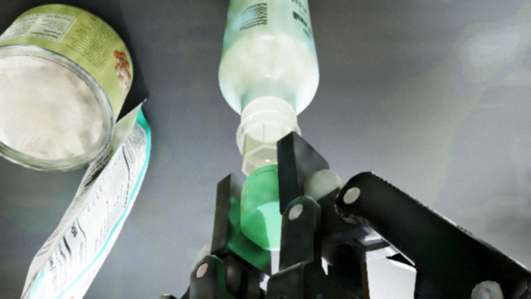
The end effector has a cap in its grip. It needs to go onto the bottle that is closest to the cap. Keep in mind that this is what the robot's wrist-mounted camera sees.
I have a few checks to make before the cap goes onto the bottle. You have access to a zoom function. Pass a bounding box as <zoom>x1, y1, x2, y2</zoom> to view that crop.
<zoom>220, 110, 350, 240</zoom>
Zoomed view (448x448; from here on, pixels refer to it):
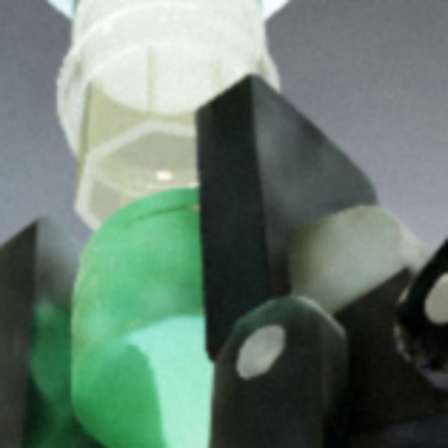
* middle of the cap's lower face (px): (196, 278)
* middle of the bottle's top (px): (168, 195)
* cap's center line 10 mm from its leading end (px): (197, 343)
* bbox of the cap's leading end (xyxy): [79, 186, 314, 363]
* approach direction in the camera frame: [0.00, -0.60, 0.80]
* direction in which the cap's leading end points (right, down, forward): [0.00, -0.60, 0.80]
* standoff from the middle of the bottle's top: 8.7 mm
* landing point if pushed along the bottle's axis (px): (195, 225)
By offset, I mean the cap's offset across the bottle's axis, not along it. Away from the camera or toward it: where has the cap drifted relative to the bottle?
Away from it
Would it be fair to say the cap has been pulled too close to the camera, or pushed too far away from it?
pushed
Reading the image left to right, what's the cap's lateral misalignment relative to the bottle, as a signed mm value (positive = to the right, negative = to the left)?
+2.8 mm
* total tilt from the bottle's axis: 0°
